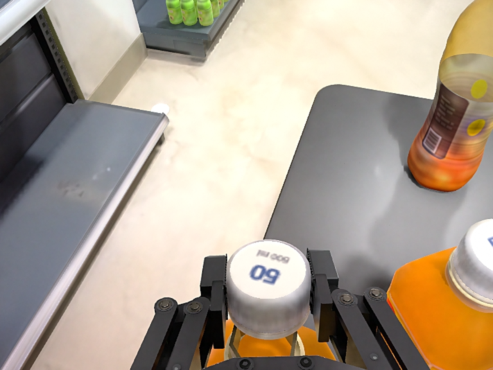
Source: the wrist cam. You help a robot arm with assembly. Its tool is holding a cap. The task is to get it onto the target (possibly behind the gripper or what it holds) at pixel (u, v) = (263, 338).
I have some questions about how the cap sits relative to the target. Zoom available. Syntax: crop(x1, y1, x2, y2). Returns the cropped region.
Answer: crop(160, 190, 340, 370)
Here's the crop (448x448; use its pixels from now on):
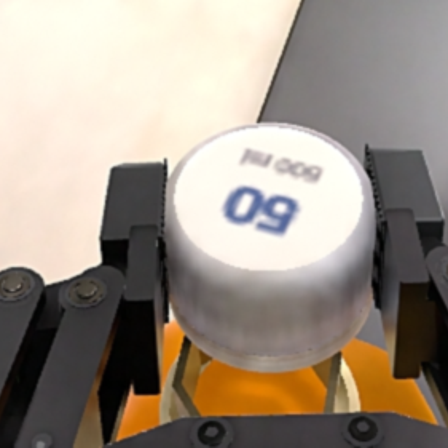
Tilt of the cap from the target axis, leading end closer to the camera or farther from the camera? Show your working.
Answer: If it were straight, the cap would be seen about 24° from end-on
It's seen about 37° from end-on
Its back end leans 37 - 24 = 13° farther from the camera, so its leading end points closer to the camera
Final answer: Closer
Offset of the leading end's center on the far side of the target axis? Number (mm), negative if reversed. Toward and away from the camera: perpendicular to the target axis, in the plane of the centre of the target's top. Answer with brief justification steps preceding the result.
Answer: Leading end at [270, 282], target at [257, 369]
Gap along the axis ≈ 4.1 mm
Pushed straight on, it lands at [270, 293]
Its miss has a component of 75.5 px farther from the camera
Scale that way ≈ 6.19 px/mm
Offset = 75.5 / 6.19 = 12.2 mm
Final answer: +12.2
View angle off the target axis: 20°
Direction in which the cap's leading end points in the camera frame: [0.04, 0.79, 0.61]
